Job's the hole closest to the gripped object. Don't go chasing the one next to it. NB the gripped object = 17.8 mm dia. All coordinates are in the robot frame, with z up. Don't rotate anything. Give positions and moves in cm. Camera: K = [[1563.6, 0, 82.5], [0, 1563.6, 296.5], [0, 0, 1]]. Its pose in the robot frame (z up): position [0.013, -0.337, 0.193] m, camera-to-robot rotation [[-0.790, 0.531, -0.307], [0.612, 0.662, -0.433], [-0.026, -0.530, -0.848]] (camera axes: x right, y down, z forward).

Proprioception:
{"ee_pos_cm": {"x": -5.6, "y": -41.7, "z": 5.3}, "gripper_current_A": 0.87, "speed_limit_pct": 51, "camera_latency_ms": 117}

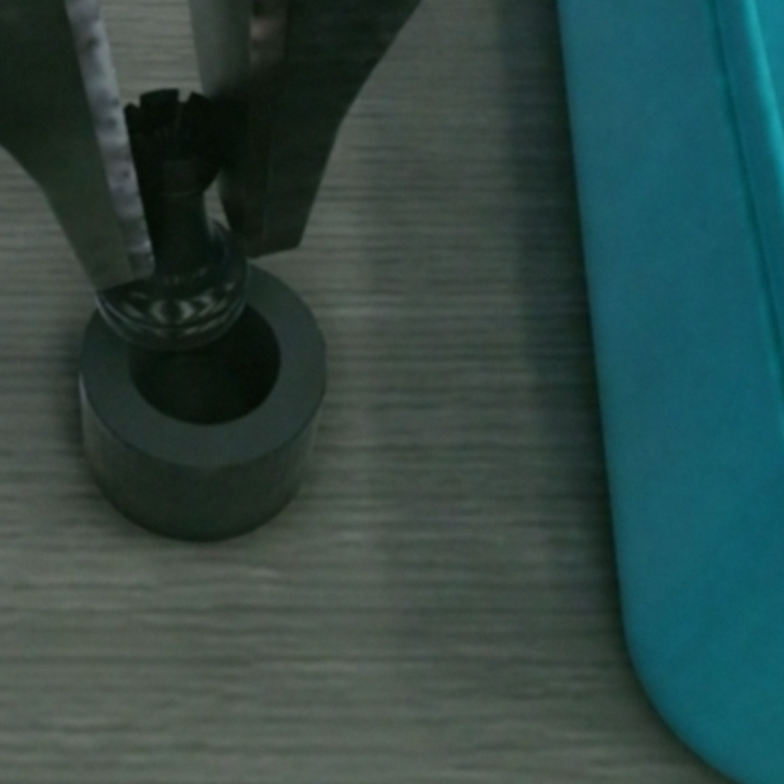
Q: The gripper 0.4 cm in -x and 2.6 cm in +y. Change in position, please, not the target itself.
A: {"x": -0.4, "y": 2.6, "z": 0.0}

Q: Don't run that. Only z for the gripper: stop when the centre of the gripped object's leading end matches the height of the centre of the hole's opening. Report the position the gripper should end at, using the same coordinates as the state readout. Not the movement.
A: {"x": -5.6, "y": -41.7, "z": 3.6}
